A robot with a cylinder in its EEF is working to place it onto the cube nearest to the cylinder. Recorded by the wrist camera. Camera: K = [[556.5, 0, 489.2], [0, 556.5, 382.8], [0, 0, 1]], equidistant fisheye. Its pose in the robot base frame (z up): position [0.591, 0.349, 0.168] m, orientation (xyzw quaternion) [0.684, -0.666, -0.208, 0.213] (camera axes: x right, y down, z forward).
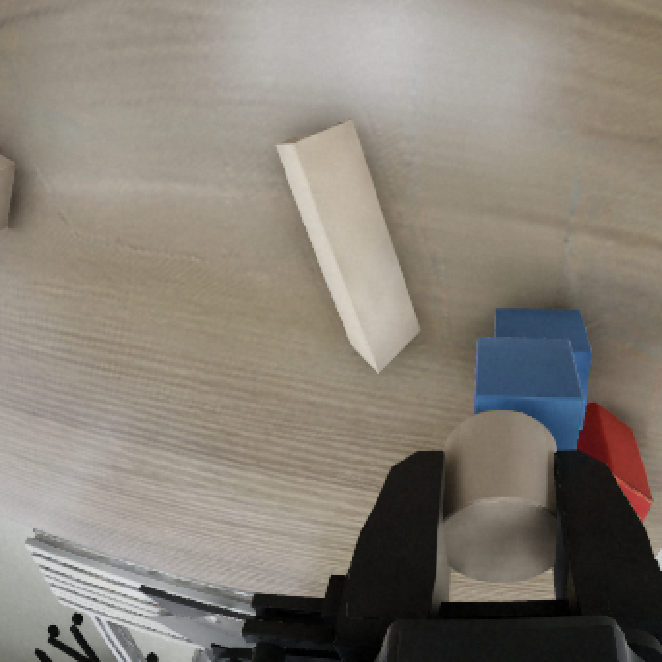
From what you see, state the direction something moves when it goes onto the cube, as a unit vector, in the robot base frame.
[0.00, 0.00, -1.00]

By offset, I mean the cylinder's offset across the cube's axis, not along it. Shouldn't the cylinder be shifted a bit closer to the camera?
Yes

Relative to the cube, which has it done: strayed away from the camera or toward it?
away

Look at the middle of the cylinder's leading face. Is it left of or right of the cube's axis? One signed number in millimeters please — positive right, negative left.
-6.8

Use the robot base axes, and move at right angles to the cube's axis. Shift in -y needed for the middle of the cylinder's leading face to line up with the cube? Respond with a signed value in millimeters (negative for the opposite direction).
6.7

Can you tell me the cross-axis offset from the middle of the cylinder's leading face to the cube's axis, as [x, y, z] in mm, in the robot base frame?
[2.1, -6.7, 0.0]

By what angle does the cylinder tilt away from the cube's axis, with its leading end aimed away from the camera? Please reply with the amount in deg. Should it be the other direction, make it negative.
1.3
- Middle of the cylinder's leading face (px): (500, 454)
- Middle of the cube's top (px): (526, 442)
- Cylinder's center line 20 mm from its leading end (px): (501, 510)
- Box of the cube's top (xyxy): [473, 396, 585, 481]
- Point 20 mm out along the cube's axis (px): (530, 497)
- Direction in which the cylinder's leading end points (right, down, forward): [0.00, -0.55, 0.84]
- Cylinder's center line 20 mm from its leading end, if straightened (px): (501, 511)
